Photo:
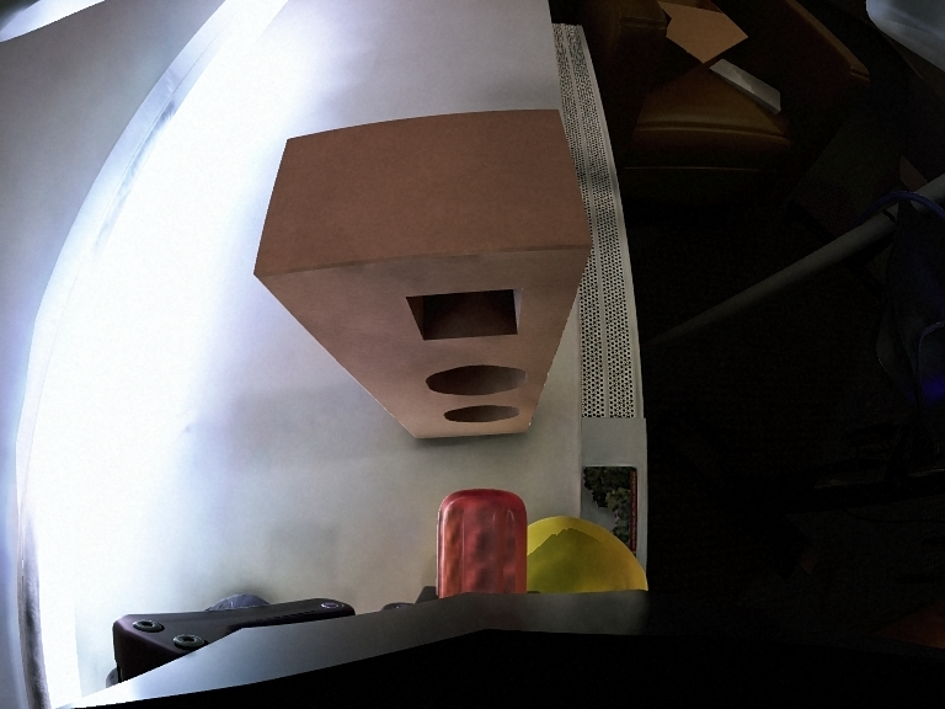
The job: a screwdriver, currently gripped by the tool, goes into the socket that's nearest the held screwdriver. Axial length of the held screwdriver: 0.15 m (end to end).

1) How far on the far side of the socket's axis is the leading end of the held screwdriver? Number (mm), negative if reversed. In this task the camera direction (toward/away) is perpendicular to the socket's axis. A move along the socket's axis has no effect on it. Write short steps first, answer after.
Leading end at [483, 488], socket at [477, 382]
Gap along the axis ≈ 34.4 mm
Pushed straight in, it lands at [477, 387]
Its miss has a component of 5.1 px further from the camera
Scale that way ≈ 0.84 px/mm
Offset = 5.1 / 0.84 = 6.1 mm
Answer: 6.1
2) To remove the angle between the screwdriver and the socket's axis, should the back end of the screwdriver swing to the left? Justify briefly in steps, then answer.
Leading end at [483, 488]
30 mm back along its center line: [482, 580]
If it were straight, that would be at [488, 579]
The difference has a component of 5.6 px to the left
At about 3.15 px/mm, that's 5.6 / 3.15 = 1.8 mm
Its back end leans asin(1.8 / 30) = 3° that way, so its leading end points to the right
Answer: no
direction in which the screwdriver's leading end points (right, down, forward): [0.01, -0.94, 0.35]
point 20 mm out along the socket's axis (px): [480, 442]
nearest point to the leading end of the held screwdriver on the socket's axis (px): [482, 487]
